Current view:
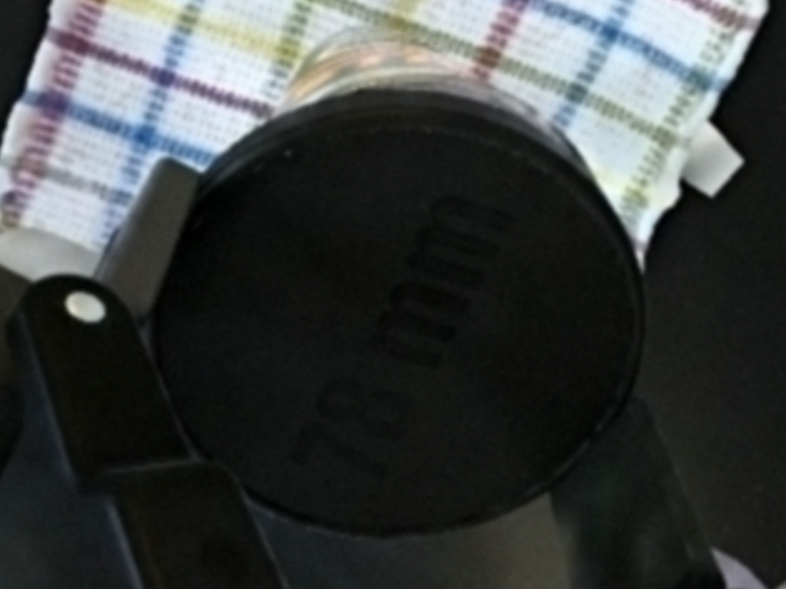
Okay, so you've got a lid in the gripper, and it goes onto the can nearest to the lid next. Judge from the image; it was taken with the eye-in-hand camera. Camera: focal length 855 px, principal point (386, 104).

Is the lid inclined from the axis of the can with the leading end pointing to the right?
yes
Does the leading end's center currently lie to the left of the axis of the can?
yes
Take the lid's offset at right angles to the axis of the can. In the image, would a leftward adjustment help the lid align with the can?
No
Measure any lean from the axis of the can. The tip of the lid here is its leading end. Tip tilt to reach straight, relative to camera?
11° away from the camera.
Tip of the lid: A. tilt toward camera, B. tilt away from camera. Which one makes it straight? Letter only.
B
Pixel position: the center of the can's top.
(415, 275)
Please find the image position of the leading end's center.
(394, 314)
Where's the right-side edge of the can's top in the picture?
(615, 231)
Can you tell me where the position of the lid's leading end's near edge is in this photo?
(342, 93)
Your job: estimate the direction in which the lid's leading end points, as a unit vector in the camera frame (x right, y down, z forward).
[-0.03, -0.34, 0.94]
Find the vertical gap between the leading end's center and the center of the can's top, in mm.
16
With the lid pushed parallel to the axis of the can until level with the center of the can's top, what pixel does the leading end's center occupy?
(389, 281)
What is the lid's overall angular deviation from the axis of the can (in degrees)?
12
